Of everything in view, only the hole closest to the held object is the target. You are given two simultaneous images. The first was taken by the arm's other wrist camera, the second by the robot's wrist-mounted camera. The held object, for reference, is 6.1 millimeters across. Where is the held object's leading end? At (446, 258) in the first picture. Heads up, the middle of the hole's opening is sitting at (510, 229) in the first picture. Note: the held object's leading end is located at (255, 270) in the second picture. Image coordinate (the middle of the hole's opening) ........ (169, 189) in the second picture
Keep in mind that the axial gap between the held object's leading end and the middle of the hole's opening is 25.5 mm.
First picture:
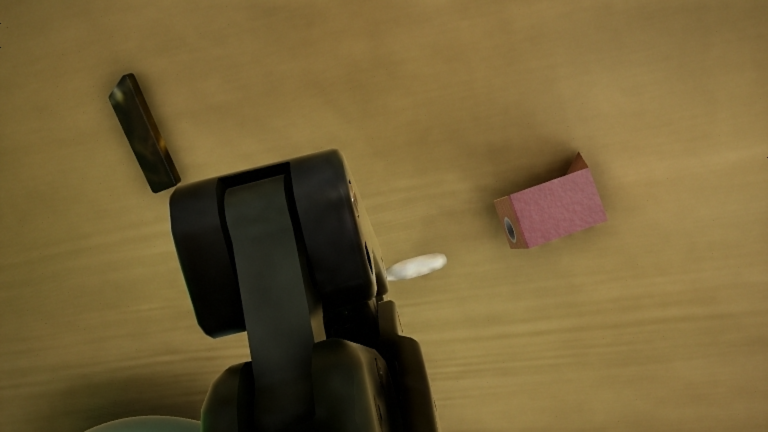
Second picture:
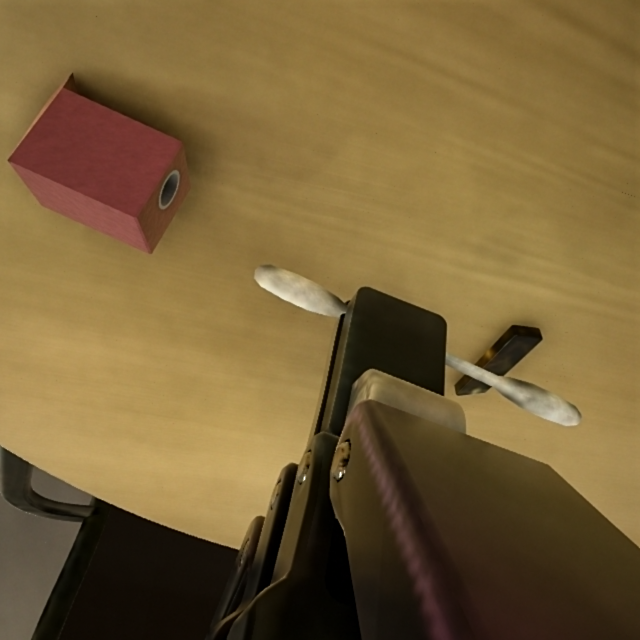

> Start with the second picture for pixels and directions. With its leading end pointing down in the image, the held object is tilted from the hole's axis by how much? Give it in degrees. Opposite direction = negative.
-1
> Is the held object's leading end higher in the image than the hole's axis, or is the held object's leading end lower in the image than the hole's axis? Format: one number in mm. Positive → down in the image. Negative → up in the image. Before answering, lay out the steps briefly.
Leading end at (255, 270), hole at (169, 189)
Gap along the axis ≈ 25.5 mm
Pushed straight in, it lands at (147, 221)
Its miss has a component of 38.3 px down in the image
Scale that way ≈ 4.54 px/mm
Offset = 38.3 / 4.54 = 8.4 mm
Answer: 8.4
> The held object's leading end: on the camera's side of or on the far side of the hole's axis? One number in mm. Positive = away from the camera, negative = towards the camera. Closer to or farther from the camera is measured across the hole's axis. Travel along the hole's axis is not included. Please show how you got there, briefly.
The second picture: leading end at (255, 270), hole at (169, 189)
The first picture: leading end at (446, 258), hole at (510, 229)
Let g be the gap along the axis, d the offset away from the second picture's camera, and s the offset downward in the second picture
s ≈ 8.4 mm
In the second picture it looks 22.3 mm out along the axis: 0.94 g + 0.33 d - 0.01 s = 22.3
In the first picture it looks 1.8 mm across the axis (down is positive): -0.94 d - 0.34 s = 1.8
Solving: g = 25.6 mm, d = -5.0 mm
Answer: -5.0
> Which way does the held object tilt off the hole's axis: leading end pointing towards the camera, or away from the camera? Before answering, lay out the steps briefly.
If it were straight, the held object would be seen about 82° from end-on
It's seen about 86° from end-on
Its back end leans 86 - 82 = 4° away from the camera, so its leading end points towards the camera
Answer: Towards
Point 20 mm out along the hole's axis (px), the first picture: (456, 248)
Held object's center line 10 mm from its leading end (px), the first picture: (417, 266)
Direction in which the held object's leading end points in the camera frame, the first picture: [0.96, -0.27, 0.05]
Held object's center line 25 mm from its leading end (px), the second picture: (358, 318)
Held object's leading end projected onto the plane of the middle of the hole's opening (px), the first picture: (519, 232)
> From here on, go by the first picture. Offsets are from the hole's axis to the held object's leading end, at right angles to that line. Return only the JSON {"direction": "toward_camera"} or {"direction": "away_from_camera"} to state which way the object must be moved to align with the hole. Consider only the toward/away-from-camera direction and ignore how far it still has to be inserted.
{"direction": "away_from_camera"}
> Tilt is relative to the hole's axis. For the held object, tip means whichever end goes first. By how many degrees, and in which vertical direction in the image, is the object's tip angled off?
4° down
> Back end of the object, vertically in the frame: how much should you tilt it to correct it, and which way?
4°, down
